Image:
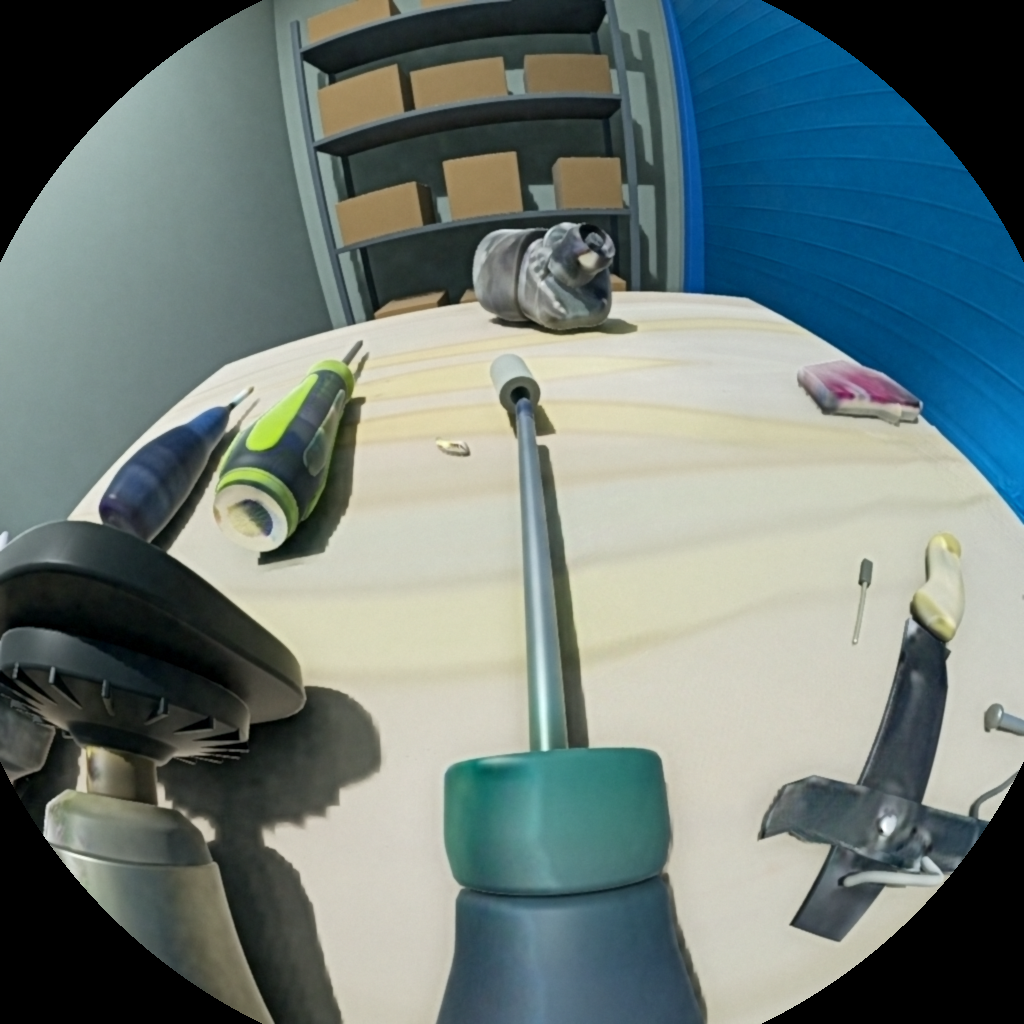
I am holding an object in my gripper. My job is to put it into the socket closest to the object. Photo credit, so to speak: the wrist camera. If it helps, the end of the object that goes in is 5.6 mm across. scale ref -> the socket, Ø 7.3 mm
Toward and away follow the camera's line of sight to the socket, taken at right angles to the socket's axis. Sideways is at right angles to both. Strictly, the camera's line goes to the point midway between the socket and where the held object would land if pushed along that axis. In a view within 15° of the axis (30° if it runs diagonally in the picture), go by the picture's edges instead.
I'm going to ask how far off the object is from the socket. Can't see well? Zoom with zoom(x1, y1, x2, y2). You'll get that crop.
zoom(470, 350, 570, 450)
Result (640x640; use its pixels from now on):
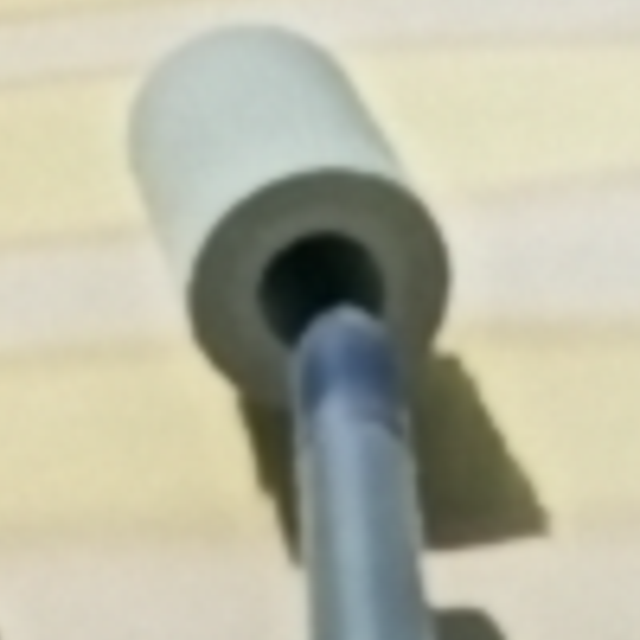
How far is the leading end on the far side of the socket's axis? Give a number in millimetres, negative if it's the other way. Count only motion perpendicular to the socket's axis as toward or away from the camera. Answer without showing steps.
0
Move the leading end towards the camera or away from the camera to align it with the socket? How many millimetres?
0 mm
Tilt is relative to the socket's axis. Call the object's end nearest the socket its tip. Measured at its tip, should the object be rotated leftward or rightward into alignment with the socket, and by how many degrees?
Leftward, 9°
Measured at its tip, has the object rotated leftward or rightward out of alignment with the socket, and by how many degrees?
Rightward, 9°
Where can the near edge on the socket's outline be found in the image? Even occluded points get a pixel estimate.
(295, 237)
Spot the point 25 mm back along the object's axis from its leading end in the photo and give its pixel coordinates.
(363, 576)
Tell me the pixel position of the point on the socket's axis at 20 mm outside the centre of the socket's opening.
(400, 455)
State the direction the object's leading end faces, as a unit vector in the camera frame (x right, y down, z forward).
[-0.01, -0.67, 0.74]
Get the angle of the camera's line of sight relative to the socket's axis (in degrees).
26 degrees
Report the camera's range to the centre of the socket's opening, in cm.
14.1 cm
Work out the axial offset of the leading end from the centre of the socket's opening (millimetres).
6 mm
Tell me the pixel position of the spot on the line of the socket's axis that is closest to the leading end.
(342, 334)
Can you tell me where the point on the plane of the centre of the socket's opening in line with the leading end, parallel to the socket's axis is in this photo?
(322, 292)
